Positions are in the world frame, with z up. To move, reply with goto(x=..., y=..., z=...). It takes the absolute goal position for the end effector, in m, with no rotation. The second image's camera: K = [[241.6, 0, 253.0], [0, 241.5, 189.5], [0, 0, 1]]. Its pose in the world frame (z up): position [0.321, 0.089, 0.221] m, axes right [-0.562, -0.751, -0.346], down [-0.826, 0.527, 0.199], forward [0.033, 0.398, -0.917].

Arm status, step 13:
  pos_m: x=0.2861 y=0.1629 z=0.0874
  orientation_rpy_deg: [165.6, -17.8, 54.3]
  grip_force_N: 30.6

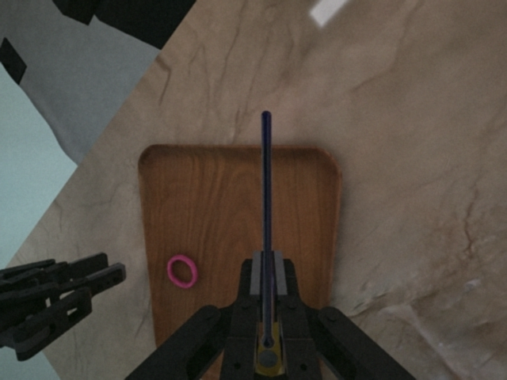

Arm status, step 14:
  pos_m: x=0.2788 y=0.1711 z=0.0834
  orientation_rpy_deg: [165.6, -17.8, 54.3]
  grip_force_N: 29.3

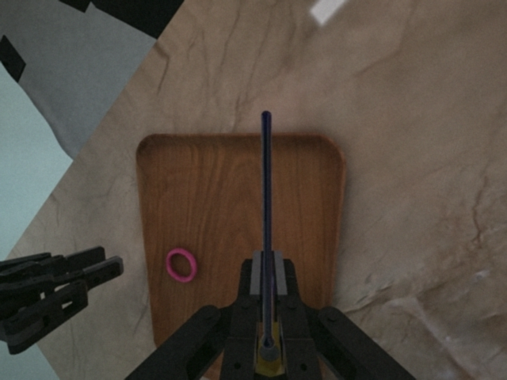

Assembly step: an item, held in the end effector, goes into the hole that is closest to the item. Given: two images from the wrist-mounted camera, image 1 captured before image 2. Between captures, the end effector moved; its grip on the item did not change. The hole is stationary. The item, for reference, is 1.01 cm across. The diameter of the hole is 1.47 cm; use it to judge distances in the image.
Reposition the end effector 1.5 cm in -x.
goto(x=0.2638, y=0.1711, z=0.0834)

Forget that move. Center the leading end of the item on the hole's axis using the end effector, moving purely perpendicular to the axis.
goto(x=0.2795, y=0.1720, z=0.0741)
